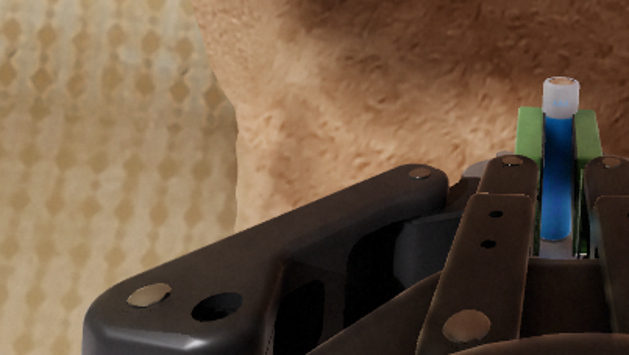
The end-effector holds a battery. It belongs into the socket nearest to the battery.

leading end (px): [552, 234]
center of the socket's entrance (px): [552, 232]
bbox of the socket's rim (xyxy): [533, 222, 571, 243]
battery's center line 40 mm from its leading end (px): [560, 96]
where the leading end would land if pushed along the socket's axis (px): [552, 238]
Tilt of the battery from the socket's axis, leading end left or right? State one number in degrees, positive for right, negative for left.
1
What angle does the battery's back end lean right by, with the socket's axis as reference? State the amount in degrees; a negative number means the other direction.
-1
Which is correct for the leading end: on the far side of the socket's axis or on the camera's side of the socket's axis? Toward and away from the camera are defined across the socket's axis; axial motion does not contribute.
camera's side
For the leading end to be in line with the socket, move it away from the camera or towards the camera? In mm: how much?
away, 3.1 mm
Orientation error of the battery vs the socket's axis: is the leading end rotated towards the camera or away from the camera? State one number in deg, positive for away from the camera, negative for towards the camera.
0
